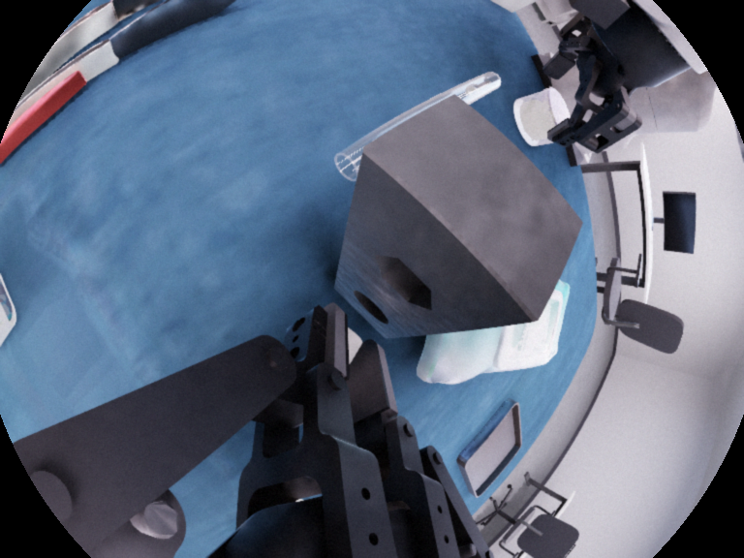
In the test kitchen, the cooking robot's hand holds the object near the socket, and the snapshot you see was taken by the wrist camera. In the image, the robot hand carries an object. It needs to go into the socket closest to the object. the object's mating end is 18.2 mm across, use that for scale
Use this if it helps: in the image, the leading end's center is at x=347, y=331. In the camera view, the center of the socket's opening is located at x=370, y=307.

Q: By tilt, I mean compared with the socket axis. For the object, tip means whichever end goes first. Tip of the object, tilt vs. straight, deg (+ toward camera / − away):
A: -6°
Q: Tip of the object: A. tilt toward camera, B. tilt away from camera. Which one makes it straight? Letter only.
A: A
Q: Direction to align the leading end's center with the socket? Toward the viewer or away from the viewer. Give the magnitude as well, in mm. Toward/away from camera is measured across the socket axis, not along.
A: 4 mm away
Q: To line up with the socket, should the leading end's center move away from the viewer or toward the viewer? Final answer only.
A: Away
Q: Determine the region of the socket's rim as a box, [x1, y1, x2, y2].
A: [353, 290, 388, 324]
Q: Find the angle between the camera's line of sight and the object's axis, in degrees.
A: 79
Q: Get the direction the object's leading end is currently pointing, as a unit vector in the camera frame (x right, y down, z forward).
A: [0.56, -0.73, 0.39]
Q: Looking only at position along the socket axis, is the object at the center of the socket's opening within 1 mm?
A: No
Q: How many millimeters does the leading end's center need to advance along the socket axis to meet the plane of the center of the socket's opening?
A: 15 mm
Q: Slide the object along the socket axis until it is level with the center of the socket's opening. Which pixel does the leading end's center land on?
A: x=372, y=306
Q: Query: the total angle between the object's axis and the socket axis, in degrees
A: 10
